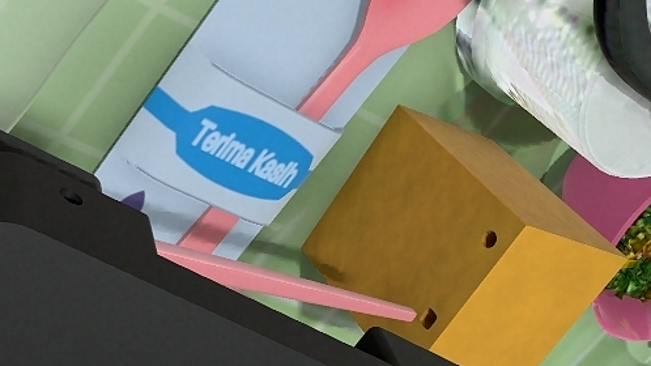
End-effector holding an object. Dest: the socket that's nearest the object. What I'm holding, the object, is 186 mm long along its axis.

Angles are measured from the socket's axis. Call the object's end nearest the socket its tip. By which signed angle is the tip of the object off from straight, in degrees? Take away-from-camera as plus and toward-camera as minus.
+8°

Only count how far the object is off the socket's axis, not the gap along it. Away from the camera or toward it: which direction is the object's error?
Toward the camera.

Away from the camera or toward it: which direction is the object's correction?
Away from the camera.
